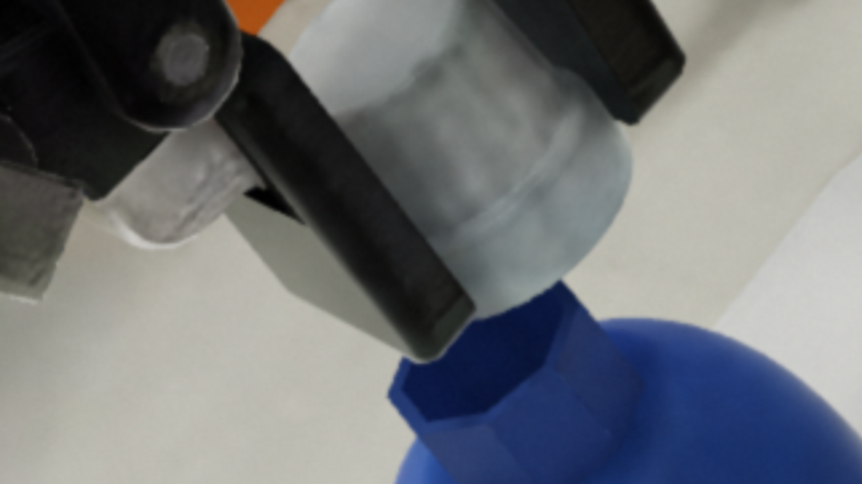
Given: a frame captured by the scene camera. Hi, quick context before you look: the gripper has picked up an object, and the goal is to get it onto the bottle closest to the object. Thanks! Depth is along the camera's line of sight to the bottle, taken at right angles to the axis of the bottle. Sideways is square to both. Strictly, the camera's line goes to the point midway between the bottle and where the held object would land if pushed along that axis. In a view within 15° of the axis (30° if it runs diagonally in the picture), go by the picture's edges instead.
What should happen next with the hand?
Move the object 9 mm left and 5 mm towards the camera. Then slide it straight on.
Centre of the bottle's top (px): (483, 348)
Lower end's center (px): (513, 219)
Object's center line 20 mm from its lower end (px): (392, 64)
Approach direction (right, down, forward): [0.52, 0.64, 0.57]
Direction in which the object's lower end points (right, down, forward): [0.52, 0.64, 0.57]
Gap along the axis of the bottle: 5 mm
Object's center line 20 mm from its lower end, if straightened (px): (392, 65)
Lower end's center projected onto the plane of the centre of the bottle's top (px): (543, 256)
